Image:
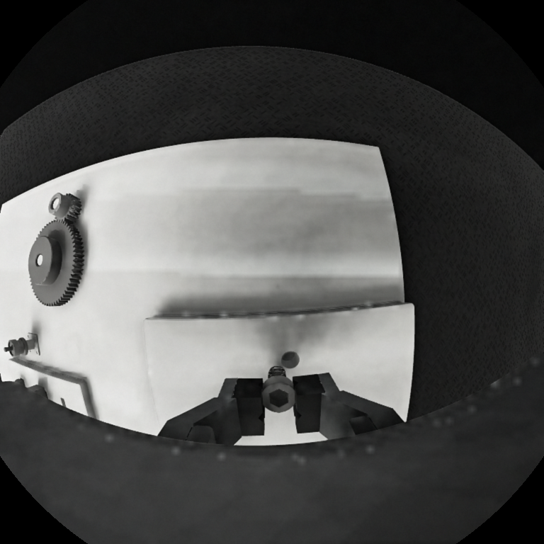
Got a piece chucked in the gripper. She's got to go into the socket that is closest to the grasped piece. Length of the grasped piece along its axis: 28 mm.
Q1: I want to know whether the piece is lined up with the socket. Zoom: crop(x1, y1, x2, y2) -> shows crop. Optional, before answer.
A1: crop(240, 330, 340, 430)
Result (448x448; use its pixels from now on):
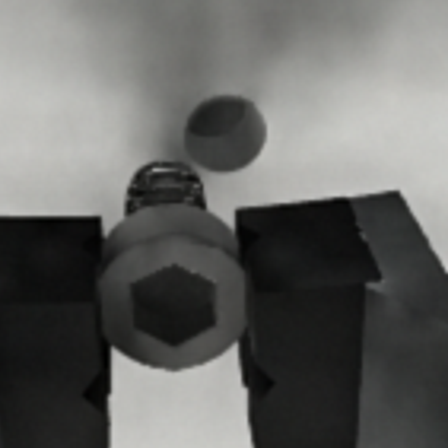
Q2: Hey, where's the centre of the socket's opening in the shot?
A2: (226, 134)
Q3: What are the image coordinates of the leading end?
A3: (164, 194)
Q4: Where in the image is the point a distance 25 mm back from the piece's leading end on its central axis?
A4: (172, 289)
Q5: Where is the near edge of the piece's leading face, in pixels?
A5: (151, 159)
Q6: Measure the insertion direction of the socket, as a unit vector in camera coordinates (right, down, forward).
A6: [-0.06, 0.10, 0.99]
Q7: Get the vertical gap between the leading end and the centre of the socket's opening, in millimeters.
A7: 4.3 mm
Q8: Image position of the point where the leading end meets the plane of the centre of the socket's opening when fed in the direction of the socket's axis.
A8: (161, 181)
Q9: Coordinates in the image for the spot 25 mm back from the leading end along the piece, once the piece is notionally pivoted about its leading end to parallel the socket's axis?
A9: (189, 291)
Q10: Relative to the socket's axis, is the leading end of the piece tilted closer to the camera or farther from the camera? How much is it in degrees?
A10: Farther, 1.5 degrees
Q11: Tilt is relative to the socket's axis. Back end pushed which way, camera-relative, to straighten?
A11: Away from the camera.
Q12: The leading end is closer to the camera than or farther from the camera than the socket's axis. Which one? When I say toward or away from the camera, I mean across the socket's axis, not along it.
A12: Farther
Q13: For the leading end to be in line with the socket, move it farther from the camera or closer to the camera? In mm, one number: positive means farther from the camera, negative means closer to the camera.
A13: -2.7
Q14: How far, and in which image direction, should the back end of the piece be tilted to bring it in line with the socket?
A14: 2.9° to the right
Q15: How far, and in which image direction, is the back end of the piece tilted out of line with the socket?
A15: 2.9° to the left
